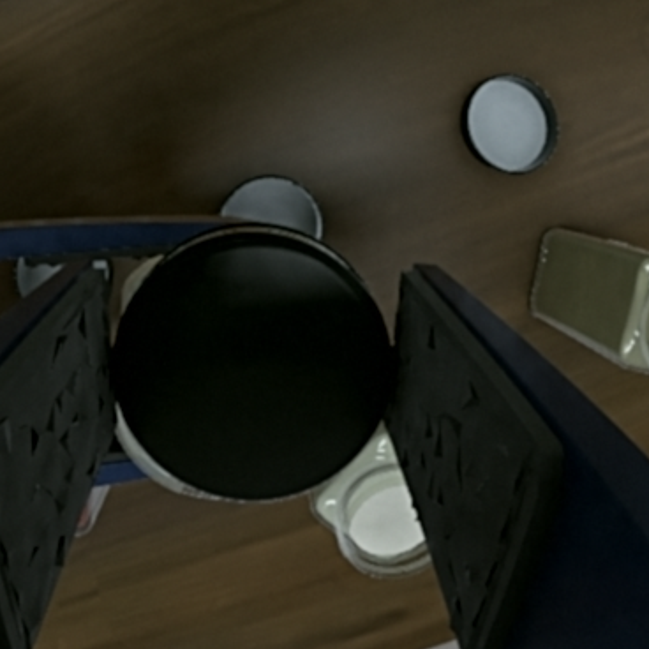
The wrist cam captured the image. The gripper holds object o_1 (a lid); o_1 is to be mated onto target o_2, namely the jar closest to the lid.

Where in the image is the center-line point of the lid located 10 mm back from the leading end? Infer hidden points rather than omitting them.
[252, 372]

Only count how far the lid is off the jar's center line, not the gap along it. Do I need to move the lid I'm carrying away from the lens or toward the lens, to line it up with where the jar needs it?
I need to move it away from the lens.

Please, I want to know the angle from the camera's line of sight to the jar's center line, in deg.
21

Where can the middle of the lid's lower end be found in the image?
[253, 354]

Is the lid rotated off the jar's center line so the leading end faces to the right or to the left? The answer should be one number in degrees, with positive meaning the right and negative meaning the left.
0

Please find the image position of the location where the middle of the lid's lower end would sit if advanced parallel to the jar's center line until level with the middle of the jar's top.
[253, 349]

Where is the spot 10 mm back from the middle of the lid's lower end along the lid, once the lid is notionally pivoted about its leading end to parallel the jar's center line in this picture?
[252, 373]

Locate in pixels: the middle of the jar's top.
[215, 406]

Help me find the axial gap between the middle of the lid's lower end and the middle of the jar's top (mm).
2.9

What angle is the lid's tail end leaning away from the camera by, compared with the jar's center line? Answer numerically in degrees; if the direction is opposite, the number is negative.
-1
